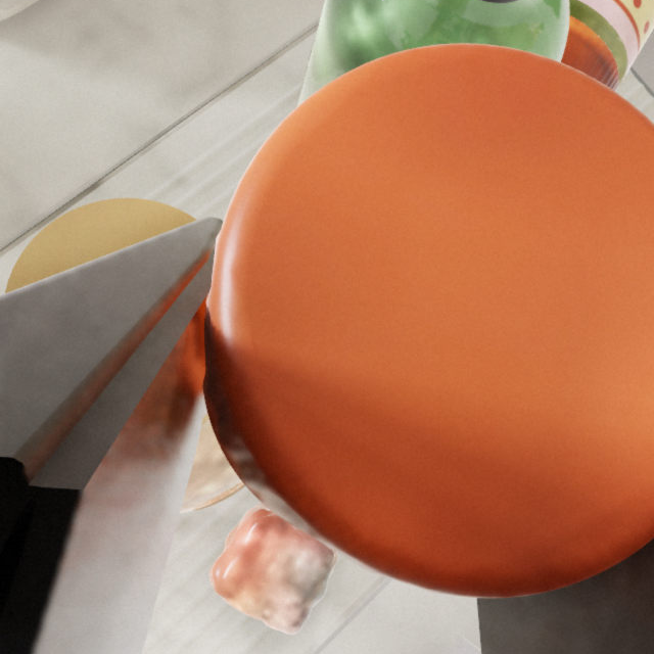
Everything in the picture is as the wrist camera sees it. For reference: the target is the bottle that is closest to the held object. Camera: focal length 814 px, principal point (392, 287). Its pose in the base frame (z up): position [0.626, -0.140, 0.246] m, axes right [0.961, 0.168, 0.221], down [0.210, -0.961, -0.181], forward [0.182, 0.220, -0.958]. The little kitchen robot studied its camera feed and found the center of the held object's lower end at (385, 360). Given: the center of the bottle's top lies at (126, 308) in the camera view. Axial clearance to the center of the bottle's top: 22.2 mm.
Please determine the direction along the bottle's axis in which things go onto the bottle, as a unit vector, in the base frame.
[0.00, 0.00, -1.00]

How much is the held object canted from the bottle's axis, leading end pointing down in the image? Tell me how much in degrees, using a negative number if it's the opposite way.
+1

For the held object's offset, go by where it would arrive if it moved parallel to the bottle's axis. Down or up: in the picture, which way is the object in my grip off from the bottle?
down

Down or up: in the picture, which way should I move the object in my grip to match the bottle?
up

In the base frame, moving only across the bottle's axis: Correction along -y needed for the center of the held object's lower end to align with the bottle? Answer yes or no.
No

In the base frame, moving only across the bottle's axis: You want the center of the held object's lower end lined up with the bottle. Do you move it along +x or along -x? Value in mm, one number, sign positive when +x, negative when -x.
-19.4
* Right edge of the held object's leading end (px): (552, 364)
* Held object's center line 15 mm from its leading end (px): (455, 323)
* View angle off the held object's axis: 15 deg
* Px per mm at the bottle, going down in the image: 11.2
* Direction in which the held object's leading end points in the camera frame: [-0.23, 0.20, 0.95]
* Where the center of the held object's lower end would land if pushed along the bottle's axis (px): (334, 383)
